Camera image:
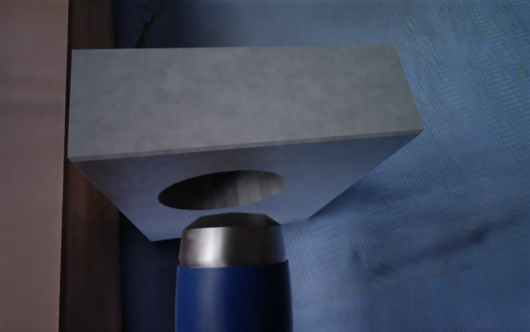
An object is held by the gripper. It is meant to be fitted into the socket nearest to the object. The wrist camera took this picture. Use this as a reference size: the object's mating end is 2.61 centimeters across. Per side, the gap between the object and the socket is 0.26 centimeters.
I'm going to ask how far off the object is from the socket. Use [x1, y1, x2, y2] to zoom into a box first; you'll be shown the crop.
[130, 90, 350, 310]
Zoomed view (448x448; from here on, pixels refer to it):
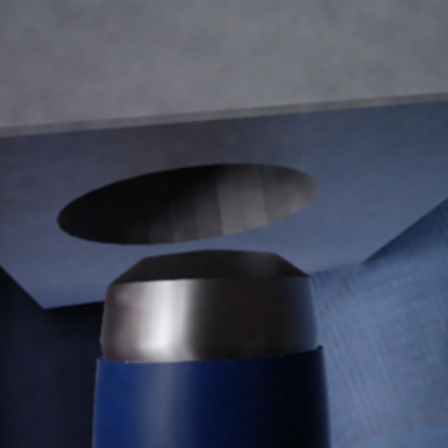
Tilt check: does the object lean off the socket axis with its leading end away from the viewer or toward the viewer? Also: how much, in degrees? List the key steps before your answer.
If it were straight, the object would be seen about 77° from end-on
It's seen about 86° from end-on
Its rear end leans 86 - 77 = 9° away from the viewer, so its leading end points toward the viewer
So: 9° toward
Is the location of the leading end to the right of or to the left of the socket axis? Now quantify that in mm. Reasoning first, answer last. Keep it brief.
Leading end at (210, 248), socket at (192, 210)
Gap along the axis ≈ 4.6 mm
Pushed straight in, it lands at (205, 212)
Its miss has a component of 12.5 px to the right
Scale that way ≈ 8.22 px/mm
Offset = 12.5 / 8.22 = 1.5 mm
So: 1.5 mm right
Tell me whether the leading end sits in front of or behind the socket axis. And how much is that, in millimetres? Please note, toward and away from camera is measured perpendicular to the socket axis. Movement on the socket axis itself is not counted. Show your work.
Leading end at (210, 248), socket at (192, 210)
Gap along the axis ≈ 4.6 mm
Pushed straight in, it lands at (205, 212)
Its miss has a component of 3.5 px away from the viewer
Scale that way ≈ 2.24 px/mm
Offset = 3.5 / 2.24 = 1.6 mm
So: 1.6 mm behind
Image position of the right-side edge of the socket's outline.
(319, 193)
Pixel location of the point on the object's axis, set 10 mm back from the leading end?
(212, 333)
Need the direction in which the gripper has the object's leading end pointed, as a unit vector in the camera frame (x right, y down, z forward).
[-0.04, -0.98, 0.21]
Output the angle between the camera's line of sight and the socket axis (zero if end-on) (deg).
74
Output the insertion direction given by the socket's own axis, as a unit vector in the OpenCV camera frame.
[-0.16, -0.93, 0.34]
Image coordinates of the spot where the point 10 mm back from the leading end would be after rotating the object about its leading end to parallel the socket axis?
(221, 332)
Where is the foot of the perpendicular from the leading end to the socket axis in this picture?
(197, 247)
